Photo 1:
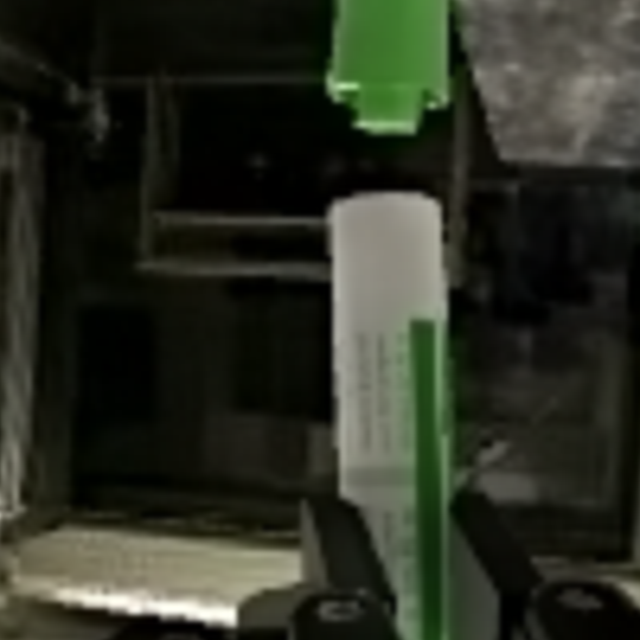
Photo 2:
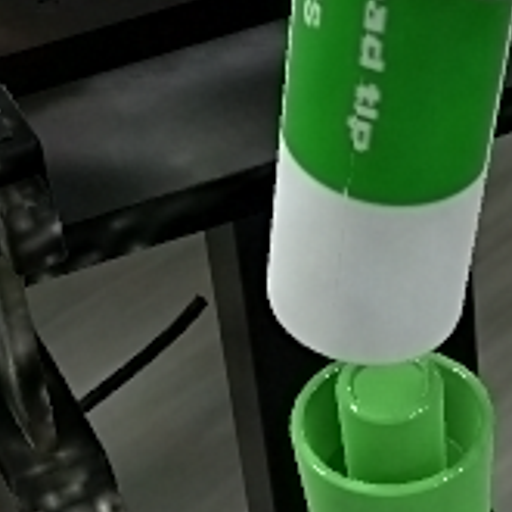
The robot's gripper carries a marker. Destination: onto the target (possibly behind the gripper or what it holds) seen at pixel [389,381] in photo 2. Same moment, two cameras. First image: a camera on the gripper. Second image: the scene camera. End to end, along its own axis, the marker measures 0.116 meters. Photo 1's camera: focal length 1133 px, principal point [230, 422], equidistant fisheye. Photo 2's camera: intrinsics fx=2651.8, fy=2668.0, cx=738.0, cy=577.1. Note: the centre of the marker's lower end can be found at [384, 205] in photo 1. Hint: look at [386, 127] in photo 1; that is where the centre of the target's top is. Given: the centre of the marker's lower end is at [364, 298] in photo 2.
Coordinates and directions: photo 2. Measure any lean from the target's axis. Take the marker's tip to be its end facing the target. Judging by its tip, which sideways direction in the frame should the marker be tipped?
Right
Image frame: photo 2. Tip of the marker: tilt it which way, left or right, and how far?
9.0° to the right
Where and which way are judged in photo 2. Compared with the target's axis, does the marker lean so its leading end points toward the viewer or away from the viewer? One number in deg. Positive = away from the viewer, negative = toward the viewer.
+1.5
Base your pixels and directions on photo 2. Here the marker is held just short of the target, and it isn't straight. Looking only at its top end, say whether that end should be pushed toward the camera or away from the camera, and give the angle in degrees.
Away from the camera, 1.5°
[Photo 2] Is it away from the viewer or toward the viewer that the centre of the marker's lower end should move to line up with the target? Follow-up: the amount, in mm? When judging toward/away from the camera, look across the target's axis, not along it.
away, 1.2 mm
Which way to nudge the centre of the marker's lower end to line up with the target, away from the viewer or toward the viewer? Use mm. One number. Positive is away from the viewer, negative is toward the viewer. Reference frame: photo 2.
+1.2
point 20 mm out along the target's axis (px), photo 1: [380, 257]
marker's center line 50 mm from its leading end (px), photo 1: [398, 533]
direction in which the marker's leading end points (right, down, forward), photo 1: [-0.03, -1.00, 0.06]
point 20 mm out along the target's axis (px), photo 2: [376, 216]
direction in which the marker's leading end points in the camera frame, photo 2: [-0.20, 0.63, 0.75]
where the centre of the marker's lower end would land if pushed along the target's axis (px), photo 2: [372, 392]
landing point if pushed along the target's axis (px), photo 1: [388, 130]
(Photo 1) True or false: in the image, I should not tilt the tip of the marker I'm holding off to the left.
True
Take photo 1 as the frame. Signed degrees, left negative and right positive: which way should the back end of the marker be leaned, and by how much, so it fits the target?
-5.9°
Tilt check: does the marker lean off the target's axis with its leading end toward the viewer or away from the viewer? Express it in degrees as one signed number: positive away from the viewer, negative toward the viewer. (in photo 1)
+7.0
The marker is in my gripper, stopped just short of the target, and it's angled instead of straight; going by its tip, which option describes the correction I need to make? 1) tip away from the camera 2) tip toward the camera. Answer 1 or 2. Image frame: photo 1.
2
